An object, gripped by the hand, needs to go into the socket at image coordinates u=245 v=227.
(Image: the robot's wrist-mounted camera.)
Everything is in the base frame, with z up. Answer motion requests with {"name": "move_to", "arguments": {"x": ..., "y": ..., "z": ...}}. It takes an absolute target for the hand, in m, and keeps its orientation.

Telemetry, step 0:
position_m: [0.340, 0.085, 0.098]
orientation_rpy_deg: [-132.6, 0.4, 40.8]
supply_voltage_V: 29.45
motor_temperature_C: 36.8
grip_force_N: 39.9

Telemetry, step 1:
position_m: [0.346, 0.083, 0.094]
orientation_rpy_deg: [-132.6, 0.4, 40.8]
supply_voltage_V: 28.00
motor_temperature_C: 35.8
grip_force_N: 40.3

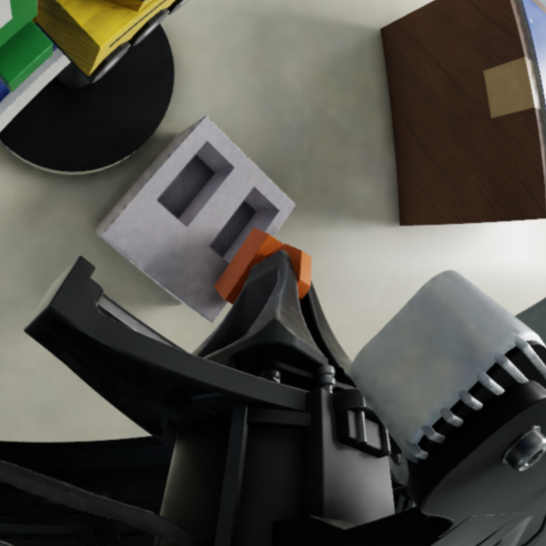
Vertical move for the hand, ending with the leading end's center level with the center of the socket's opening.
{"name": "move_to", "arguments": {"x": 0.346, "y": 0.083, "z": 0.087}}

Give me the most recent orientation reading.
[-132.6, 0.4, 40.8]
